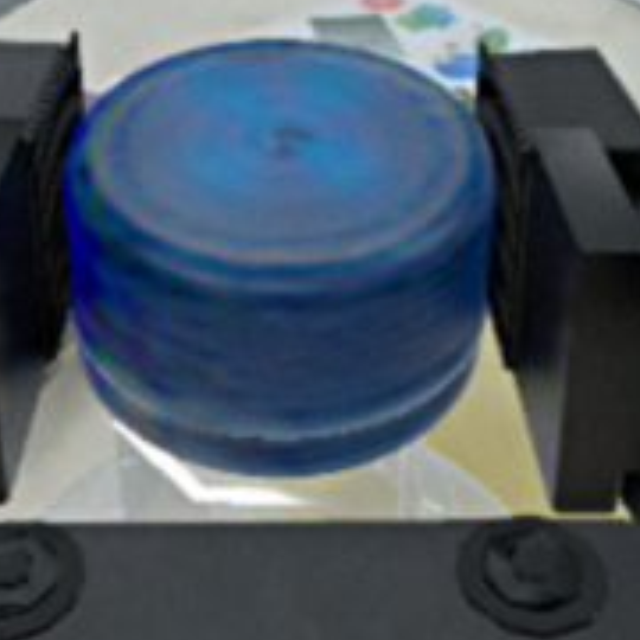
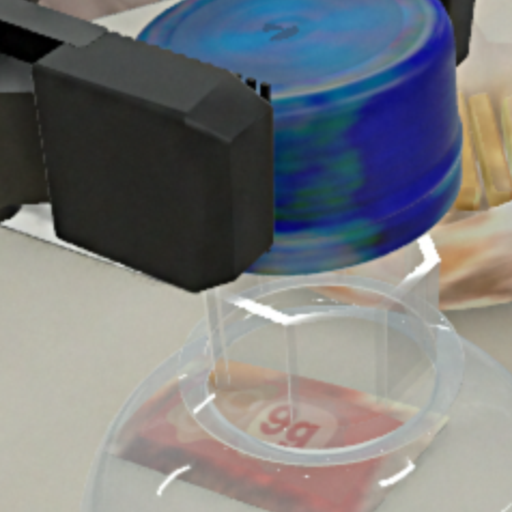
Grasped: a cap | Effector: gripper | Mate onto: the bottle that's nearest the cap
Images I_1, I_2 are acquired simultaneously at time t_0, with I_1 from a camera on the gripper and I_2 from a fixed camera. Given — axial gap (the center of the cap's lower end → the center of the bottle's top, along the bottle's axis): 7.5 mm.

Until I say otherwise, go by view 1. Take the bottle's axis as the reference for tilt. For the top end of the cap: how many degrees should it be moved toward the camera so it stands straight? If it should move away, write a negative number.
-4°
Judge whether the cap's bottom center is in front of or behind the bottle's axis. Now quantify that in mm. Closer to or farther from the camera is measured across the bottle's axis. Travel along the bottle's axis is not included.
In front, 0.5 mm
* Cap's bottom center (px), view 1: (277, 317)
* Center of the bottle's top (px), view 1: (274, 385)
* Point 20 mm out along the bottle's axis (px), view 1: (272, 180)
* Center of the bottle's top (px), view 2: (315, 249)
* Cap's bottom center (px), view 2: (306, 188)
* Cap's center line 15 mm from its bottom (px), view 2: (289, 50)
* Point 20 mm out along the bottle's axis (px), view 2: (307, 74)
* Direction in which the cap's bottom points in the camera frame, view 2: [0.12, 0.74, 0.66]
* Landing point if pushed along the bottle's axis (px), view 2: (309, 249)
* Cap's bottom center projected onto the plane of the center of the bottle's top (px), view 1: (278, 390)
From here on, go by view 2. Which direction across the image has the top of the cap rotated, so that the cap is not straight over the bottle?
Left
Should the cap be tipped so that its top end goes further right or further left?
right
